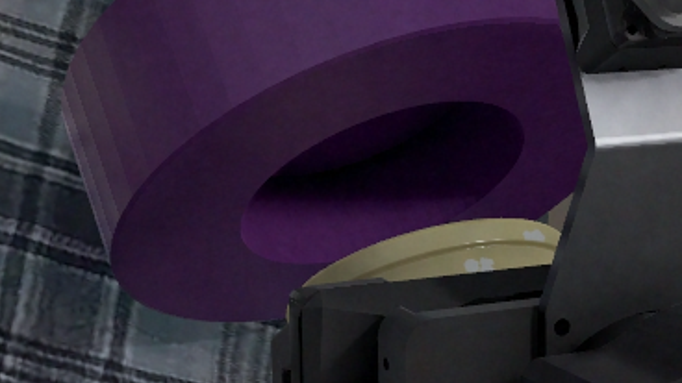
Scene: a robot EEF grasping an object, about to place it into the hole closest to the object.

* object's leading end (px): (426, 278)
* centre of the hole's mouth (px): (384, 186)
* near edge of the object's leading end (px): (406, 231)
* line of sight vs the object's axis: 71 degrees
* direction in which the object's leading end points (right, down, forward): [-0.26, -0.90, 0.36]
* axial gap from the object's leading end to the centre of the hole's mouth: 0.034 m
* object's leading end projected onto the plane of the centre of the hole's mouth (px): (379, 163)
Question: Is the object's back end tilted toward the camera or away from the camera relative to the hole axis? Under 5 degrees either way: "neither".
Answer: neither
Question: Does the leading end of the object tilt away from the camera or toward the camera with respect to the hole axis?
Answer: toward
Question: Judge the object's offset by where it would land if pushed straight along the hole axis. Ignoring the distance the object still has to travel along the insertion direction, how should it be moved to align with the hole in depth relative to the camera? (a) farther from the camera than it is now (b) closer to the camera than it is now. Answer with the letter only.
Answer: a
